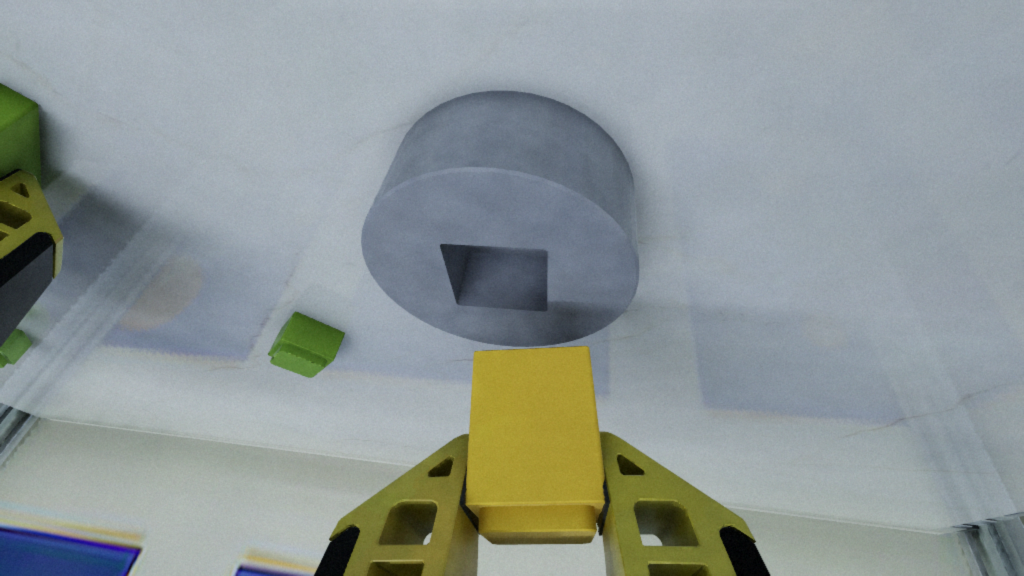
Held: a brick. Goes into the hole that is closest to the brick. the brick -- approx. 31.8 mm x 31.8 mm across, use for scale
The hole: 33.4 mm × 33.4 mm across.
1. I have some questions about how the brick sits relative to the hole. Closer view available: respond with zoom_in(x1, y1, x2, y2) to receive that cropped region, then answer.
zoom_in(240, 86, 730, 576)
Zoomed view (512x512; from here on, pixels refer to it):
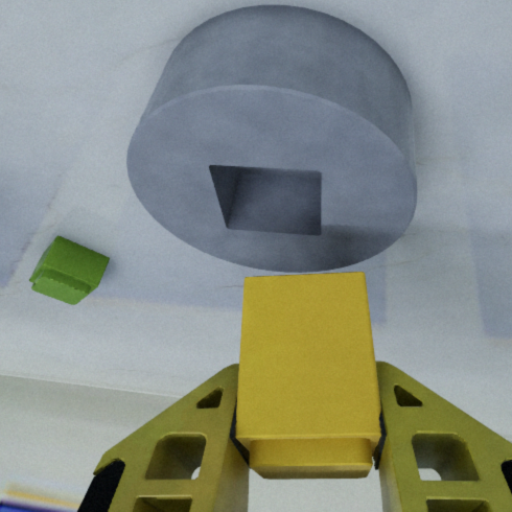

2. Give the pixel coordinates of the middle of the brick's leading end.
[307, 299]

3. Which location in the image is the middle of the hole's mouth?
[268, 203]

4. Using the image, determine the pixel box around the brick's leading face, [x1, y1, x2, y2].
[243, 270, 365, 322]

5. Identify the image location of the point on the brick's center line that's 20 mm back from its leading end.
[309, 370]

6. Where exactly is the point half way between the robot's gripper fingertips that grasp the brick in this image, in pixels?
[308, 354]

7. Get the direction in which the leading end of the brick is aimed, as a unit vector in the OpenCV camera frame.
[0.00, -0.81, 0.59]

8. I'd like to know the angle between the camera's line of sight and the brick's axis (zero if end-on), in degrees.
65 degrees

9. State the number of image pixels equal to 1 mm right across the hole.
3.1

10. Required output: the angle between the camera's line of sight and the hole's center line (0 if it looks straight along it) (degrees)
53 degrees

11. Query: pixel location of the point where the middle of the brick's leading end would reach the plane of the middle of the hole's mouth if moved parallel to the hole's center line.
[316, 218]

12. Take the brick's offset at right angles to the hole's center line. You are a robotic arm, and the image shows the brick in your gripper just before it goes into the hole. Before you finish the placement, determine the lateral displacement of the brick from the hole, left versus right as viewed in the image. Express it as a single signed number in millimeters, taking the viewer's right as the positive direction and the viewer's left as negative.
+15.7 mm

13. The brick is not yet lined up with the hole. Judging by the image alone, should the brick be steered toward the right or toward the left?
Toward the left

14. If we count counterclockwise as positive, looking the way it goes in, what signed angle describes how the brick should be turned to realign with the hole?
-2°

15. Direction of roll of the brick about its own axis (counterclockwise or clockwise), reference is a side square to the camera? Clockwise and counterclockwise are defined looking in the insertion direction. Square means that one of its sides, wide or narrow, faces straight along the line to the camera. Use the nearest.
Counterclockwise

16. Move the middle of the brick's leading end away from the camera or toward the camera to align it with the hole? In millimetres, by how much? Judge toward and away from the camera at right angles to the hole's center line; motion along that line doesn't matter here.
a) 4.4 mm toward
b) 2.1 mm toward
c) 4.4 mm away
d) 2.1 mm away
a

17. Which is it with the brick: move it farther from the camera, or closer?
Move it closer to the camera, 4.4 mm.

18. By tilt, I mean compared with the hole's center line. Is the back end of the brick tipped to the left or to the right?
right

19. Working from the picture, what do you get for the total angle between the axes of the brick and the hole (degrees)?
8 degrees
